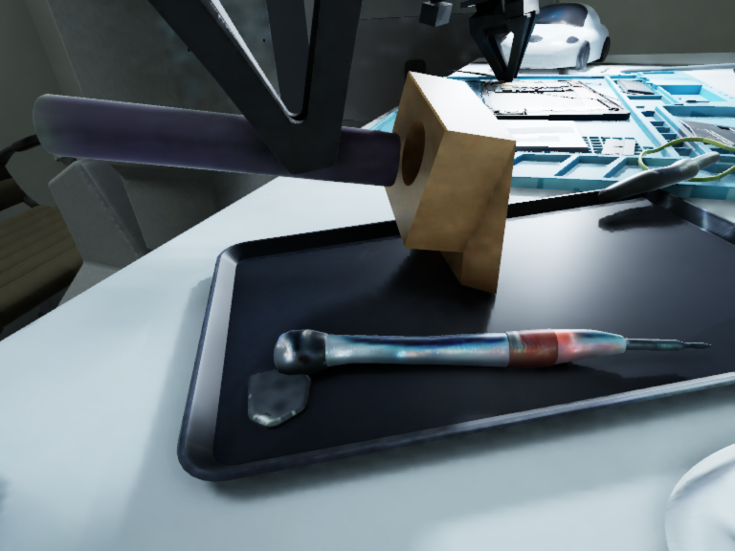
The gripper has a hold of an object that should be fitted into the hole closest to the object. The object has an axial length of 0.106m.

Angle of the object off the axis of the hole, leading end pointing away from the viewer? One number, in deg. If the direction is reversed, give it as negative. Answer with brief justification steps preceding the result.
If it were straight, the object would be seen about 73° from end-on
It's seen about 80° from end-on
Its tail end leans 80 - 73 = 7° away from the viewer, so its leading end points toward the viewer
Answer: -7
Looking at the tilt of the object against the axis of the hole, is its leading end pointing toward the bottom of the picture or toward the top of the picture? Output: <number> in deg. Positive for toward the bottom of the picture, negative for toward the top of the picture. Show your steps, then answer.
Leading end at [395, 160]
50 mm back along its center line: [241, 146]
If it were straight, that would be at [239, 140]
The difference has a component of 5.6 px toward the bottom of the picture
At about 3.35 px/mm, that's 5.6 / 3.35 = 1.7 mm
Its tail end leans asin(1.7 / 50) = 2° that way, so its leading end points toward the top of the picture
Answer: -2
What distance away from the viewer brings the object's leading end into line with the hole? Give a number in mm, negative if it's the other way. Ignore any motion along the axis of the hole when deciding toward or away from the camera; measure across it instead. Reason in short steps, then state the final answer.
Leading end at [395, 160], hole at [412, 154]
Gap along the axis ≈ 4.6 mm
Pushed straight in, it lands at [408, 162]
Its miss has a component of 2.9 px away from the viewer
Scale that way ≈ 0.99 px/mm
Offset = 2.9 / 0.99 = 2.9 mm
Answer: -2.9
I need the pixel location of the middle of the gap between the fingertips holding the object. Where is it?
[309, 164]
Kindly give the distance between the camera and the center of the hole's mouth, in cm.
14.4 cm
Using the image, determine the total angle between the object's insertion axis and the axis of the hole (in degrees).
8
